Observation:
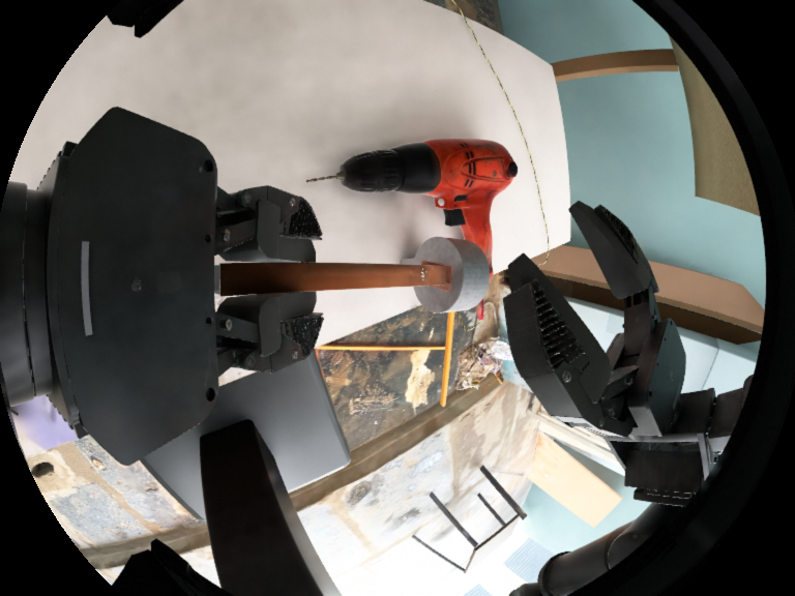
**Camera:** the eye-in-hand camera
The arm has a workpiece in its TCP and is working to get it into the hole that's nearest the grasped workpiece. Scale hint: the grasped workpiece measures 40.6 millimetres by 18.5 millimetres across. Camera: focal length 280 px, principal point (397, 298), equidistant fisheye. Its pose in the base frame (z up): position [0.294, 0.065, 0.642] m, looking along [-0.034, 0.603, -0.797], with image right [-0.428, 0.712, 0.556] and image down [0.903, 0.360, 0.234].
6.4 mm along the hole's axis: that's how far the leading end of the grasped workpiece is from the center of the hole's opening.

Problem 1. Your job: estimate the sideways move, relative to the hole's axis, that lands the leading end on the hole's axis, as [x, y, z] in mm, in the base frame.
[-0.1, 0.0, -0.1]
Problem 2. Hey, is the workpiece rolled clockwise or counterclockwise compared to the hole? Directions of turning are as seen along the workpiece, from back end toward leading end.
Counterclockwise
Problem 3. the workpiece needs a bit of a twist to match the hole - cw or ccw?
cw
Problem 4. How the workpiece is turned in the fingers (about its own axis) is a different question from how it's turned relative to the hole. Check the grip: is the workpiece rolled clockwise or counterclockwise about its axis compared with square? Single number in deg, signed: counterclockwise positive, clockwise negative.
-2
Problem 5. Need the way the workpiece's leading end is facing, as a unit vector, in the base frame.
[-0.39, 0.91, -0.15]
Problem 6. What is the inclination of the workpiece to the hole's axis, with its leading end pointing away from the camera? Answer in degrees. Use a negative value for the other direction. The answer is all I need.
9
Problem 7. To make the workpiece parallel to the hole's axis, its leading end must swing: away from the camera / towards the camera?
Towards
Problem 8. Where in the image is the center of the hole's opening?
(434, 274)
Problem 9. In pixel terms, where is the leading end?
(430, 274)
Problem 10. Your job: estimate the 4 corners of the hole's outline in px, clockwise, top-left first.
(422, 260), (451, 266), (449, 290), (419, 281)
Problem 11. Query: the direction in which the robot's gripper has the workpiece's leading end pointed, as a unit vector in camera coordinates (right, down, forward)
[0.73, -0.06, 0.68]
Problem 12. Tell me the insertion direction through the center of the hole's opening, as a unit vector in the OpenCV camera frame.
[0.83, -0.05, 0.56]
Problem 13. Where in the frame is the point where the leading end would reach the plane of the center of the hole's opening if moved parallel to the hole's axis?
(434, 274)
